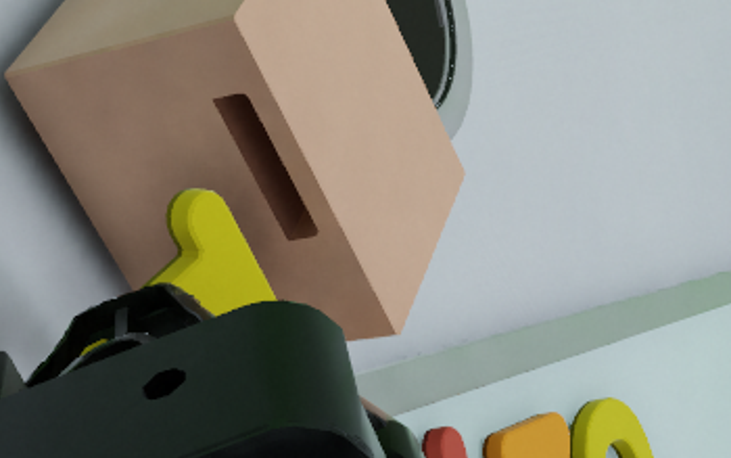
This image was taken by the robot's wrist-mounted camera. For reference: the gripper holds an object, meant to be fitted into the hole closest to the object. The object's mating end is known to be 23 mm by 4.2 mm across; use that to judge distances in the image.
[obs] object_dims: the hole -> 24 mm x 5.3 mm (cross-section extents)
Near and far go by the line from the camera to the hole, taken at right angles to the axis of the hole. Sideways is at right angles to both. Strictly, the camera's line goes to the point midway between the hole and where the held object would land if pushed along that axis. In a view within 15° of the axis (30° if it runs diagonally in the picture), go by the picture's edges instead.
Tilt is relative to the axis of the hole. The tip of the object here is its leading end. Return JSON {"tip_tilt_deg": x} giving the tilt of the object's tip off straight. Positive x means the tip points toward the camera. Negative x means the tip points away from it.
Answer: {"tip_tilt_deg": 13}
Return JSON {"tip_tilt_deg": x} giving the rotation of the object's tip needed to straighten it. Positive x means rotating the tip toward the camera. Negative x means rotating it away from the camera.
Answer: {"tip_tilt_deg": -13}
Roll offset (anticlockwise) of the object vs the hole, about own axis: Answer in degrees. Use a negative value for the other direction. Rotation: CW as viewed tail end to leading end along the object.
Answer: 1
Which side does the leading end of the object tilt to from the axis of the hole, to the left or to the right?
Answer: right
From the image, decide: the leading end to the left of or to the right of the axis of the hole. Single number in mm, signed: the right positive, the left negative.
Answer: 2.8
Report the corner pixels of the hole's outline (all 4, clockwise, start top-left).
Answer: (212, 99), (245, 91), (321, 235), (288, 241)
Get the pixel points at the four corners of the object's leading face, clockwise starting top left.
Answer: (200, 182), (221, 183), (290, 320), (268, 317)
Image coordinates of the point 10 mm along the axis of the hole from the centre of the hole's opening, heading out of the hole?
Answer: (241, 214)
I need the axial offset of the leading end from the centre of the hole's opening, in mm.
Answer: 14.9
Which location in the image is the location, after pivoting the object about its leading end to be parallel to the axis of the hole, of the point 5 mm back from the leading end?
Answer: (232, 277)
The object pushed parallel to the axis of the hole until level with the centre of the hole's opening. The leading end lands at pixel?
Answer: (283, 182)
